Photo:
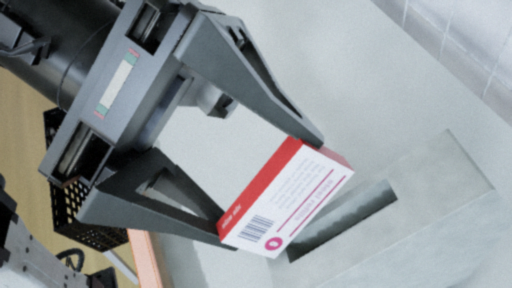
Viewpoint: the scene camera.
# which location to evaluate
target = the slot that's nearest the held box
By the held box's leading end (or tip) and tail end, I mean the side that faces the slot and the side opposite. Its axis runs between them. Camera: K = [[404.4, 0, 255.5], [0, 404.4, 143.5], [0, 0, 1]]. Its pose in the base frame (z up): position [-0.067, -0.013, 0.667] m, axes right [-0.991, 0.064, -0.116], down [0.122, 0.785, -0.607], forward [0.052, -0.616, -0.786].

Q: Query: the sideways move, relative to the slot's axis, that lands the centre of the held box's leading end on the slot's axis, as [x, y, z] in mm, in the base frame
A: [-8.9, 9.0, 5.9]
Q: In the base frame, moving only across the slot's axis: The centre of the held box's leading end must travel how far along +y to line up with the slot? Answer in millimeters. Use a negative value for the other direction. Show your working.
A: Move toward the bottom of the picture ≈ -1.7 mm, along [0.61, 0.68, -0.41]
Move to the far side ≈ -13.8 mm, along [0.56, -0.74, -0.37]
y: -1.7 × 0.68 + -13.8 × -0.74 = 9.1 mm
So: 9.1
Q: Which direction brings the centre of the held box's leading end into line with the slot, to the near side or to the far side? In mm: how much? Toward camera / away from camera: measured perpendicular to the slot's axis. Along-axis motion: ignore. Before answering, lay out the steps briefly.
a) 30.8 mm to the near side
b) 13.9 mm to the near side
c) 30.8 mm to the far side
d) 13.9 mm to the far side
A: Leading end at [308, 209], slot at [336, 222]
Gap along the axis ≈ 7.4 mm
Pushed straight in, it lands at [316, 213]
Its miss has a component of 21.5 px to the far side
Scale that way ≈ 1.55 px/mm
Offset = 21.5 / 1.55 = 13.9 mm
So: b
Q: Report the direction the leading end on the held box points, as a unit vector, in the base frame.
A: [-0.68, 0.01, -0.73]
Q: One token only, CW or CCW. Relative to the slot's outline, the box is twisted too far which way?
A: CCW
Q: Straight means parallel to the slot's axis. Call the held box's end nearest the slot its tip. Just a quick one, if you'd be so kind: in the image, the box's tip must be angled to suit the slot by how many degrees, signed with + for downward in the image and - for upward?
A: +6°
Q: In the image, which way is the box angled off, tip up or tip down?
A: Tip up
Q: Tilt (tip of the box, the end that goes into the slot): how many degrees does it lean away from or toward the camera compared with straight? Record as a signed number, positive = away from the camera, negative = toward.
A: -7°
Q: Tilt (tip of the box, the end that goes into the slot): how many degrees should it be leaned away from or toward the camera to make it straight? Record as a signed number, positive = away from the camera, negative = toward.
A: 7°
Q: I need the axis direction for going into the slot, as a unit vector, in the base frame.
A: [-0.55, 0.00, -0.83]
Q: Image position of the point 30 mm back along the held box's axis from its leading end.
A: [266, 191]
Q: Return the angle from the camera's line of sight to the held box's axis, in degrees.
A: 47°
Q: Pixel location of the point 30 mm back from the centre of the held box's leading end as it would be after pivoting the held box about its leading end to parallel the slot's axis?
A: [273, 188]
